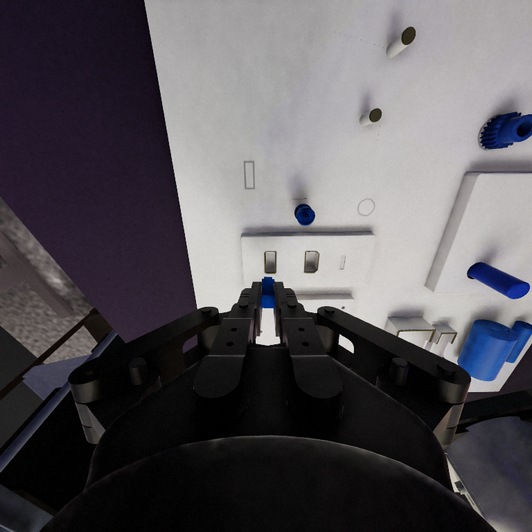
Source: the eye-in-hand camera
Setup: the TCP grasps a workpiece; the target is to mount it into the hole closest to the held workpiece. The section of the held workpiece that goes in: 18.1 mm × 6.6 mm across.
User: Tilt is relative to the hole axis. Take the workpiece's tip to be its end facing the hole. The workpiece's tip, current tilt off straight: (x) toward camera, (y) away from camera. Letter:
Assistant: y
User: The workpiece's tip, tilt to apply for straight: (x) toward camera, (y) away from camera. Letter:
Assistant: x
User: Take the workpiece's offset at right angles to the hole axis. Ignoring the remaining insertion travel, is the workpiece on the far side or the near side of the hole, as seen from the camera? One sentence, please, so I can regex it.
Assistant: It is on the far side.
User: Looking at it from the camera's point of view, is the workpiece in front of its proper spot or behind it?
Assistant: behind
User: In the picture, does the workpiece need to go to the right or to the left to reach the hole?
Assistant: It needs to go to the right.
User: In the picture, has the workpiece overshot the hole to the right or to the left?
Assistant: It has overshot to the left.
